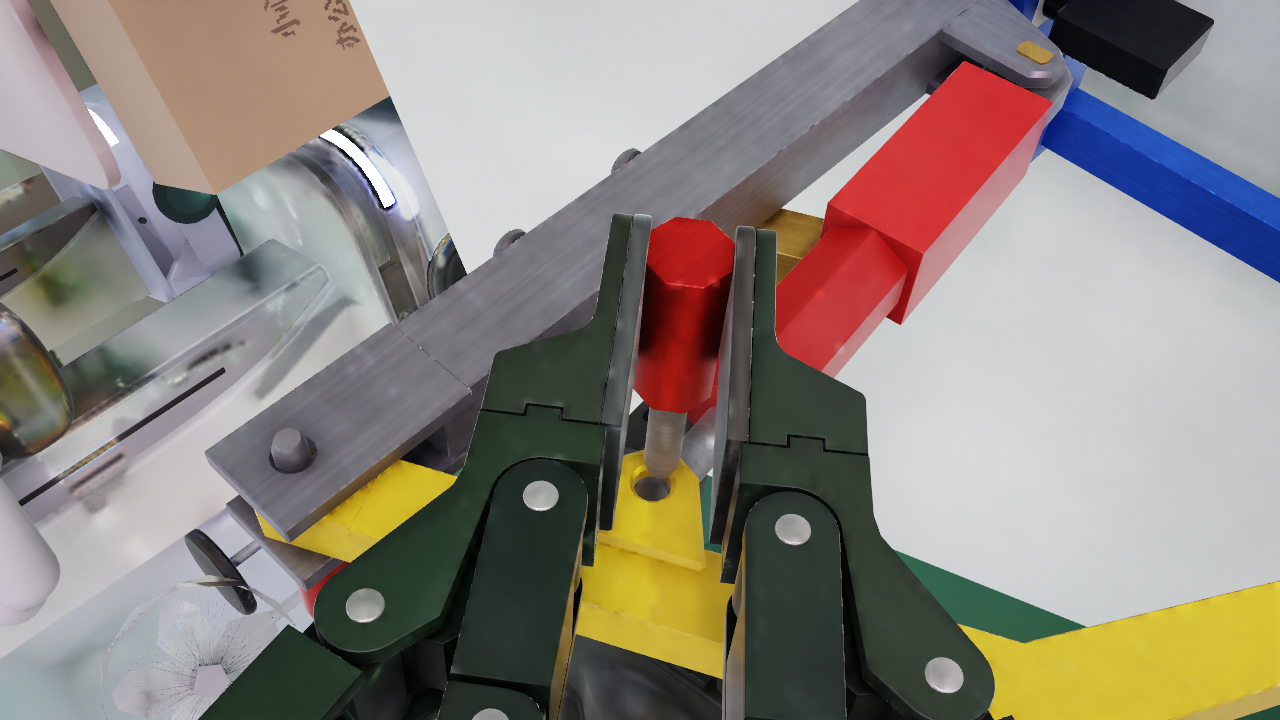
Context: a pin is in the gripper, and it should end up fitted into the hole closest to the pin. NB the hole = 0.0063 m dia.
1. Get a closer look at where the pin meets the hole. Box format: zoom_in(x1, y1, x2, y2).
zoom_in(570, 330, 800, 560)
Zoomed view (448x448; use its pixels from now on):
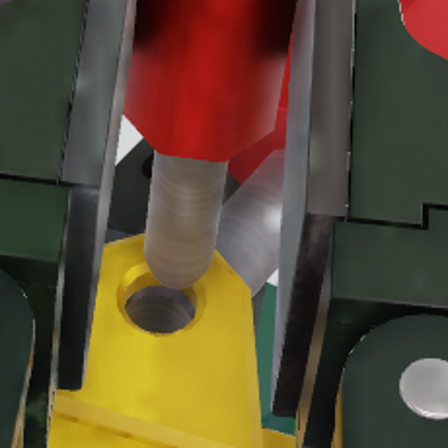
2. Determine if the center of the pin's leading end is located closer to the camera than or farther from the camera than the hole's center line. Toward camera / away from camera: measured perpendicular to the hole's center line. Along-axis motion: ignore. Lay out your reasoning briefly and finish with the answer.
Leading end at [176, 267], hole at [161, 299]
Gap along the axis ≈ 2.3 mm
Pushed straight in, it lands at [174, 281]
Its miss has a component of 18.6 px farther from the camera
Scale that way ≈ 9.58 px/mm
Offset = 18.6 / 9.58 = 1.9 mm
Answer: Farther
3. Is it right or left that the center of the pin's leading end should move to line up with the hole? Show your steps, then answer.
Leading end at [176, 267], hole at [161, 299]
Gap along the axis ≈ 2.3 mm
Pushed straight in, it lands at [174, 281]
Its miss has a component of 11.3 px right
Scale that way ≈ 11.53 px/mm
Offset = 11.3 / 11.53 = 1.0 mm
Answer: Left
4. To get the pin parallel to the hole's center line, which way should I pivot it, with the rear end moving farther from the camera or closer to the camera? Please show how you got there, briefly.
Leading end at [176, 267]
30 mm back along its center line: [203, 67]
If it were straight, that would be at [204, 46]
The difference has a component of 20.5 px closer to the camera
At about 10.05 px/mm, that's 20.5 / 10.05 = 2.0 mm
Its rear end leans asin(2.0 / 30) = 4° that way, so its leading end points farther from the camera
Answer: Farther
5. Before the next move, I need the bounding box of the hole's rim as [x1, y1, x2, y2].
[123, 268, 198, 330]
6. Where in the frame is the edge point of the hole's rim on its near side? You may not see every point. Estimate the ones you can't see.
[157, 330]
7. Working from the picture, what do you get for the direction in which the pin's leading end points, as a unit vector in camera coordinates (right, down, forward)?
[-0.05, 0.58, 0.81]
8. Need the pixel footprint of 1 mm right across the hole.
11.6
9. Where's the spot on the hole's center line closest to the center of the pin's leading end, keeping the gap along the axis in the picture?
[163, 284]
